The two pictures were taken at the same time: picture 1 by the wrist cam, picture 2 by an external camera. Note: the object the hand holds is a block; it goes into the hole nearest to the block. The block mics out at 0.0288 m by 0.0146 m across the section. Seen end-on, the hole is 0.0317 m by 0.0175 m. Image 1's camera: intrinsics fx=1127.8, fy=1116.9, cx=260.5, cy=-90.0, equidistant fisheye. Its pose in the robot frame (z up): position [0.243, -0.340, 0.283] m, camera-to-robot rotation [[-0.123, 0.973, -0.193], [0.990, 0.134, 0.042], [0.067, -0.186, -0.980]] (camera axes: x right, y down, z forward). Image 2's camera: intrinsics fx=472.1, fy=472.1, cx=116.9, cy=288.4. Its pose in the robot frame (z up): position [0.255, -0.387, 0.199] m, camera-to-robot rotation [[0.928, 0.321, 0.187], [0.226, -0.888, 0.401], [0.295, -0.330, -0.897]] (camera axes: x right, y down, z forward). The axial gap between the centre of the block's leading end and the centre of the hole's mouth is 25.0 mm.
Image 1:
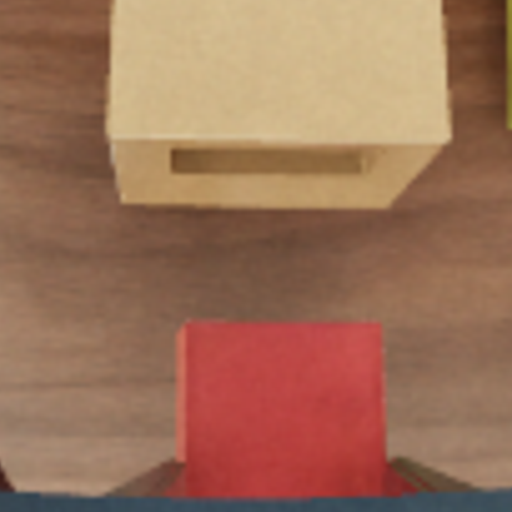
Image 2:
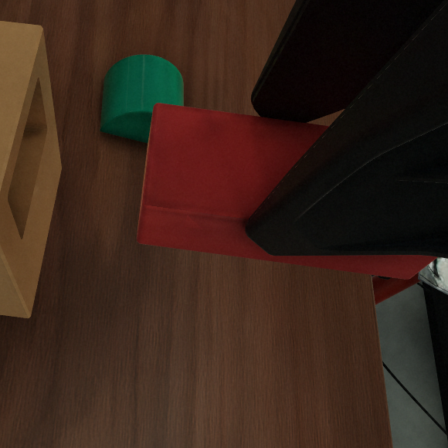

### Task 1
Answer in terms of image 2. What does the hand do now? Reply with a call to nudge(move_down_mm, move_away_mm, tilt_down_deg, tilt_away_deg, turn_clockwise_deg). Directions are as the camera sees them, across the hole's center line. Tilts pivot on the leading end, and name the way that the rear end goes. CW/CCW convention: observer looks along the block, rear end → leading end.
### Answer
nudge(0.2, -0.5, -1, -2, -4)
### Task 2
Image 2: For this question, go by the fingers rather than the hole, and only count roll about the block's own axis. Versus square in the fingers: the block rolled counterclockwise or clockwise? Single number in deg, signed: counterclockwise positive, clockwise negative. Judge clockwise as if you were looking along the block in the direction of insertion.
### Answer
-9
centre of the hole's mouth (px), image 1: (274, 163)
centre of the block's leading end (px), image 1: (278, 323)
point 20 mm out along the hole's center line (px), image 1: (275, 290)
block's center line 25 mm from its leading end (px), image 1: (279, 488)
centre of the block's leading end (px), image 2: (144, 172)
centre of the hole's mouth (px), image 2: (30, 159)
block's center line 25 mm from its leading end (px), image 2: (257, 187)
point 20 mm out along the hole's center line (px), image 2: (121, 170)
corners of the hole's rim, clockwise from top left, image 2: (38, 73), (47, 130), (21, 242), (6, 197)
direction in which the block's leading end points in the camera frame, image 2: [-0.99, -0.13, -0.01]
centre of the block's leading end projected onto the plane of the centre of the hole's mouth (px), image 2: (30, 158)
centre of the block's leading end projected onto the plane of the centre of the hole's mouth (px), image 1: (277, 163)
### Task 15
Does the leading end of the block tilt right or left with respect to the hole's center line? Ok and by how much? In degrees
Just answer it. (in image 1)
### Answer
0°
